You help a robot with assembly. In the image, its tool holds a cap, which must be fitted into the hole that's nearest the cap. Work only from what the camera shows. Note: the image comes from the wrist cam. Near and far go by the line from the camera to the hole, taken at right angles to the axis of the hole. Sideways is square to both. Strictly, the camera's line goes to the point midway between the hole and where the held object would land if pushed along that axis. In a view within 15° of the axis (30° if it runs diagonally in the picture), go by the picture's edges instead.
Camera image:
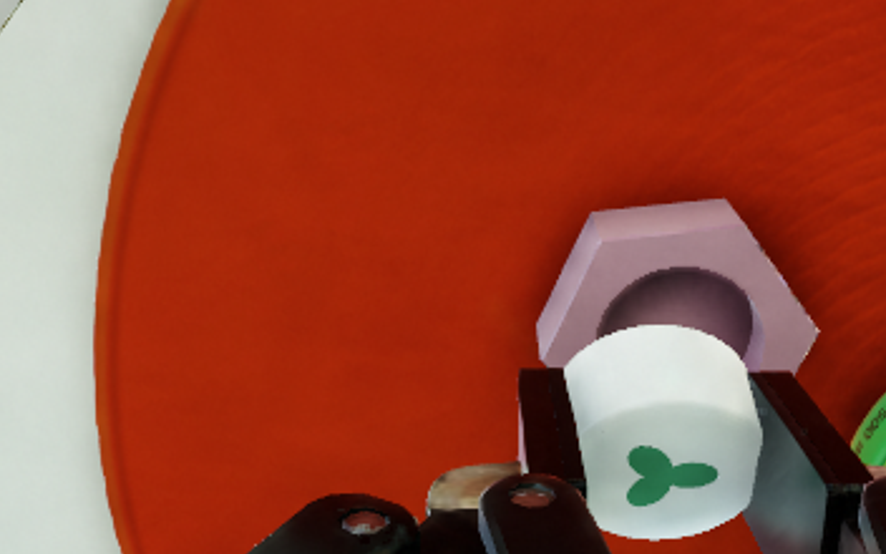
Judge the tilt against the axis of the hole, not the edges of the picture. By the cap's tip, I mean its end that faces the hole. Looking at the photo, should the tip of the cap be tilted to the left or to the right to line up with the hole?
To the left.
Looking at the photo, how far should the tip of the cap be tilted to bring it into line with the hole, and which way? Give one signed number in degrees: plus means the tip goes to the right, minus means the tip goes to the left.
-6.0°
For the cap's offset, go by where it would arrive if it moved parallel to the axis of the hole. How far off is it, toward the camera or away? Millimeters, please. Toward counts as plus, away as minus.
+12.0 mm
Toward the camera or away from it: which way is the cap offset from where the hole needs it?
Toward
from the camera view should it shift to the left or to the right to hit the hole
to the right
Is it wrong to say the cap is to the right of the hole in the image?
Yes
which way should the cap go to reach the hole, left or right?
right
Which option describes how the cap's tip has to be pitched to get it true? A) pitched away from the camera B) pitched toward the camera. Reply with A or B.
A
